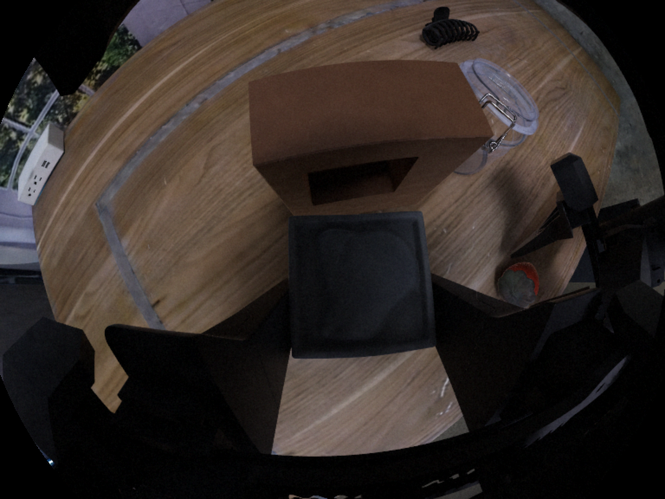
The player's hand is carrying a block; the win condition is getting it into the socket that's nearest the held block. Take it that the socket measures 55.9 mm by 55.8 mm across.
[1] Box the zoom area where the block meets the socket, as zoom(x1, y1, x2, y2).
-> zoom(210, 80, 560, 430)
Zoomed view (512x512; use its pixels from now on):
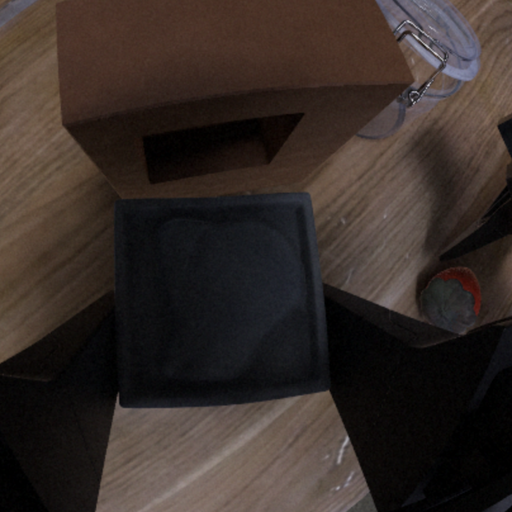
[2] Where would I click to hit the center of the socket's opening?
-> [215, 153]
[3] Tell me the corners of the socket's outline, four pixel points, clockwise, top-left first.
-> [132, 138], [306, 112], [269, 164], [150, 184]
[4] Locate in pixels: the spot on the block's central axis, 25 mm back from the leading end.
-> [213, 296]
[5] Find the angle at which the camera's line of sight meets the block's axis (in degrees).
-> 72
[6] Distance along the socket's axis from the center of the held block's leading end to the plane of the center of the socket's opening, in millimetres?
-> 27.3 mm
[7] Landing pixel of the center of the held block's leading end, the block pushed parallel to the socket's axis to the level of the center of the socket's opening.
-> [193, 148]
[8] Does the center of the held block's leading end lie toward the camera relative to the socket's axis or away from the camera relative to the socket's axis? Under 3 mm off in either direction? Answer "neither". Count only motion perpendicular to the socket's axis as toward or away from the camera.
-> toward
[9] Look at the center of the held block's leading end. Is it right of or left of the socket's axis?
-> left
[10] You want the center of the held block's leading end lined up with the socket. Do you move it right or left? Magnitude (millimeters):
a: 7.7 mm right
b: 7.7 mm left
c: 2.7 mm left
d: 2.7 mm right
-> a
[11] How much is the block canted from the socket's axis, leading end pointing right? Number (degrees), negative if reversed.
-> 6
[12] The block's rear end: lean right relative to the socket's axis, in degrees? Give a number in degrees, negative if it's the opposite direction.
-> -6
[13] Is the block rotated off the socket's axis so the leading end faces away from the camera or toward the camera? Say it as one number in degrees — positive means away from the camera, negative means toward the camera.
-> 10
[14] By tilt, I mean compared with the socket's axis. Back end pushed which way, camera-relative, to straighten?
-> Away from the camera.
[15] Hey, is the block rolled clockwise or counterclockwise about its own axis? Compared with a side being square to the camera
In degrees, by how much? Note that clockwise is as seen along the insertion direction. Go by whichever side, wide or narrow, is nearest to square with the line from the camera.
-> 5 degrees clockwise
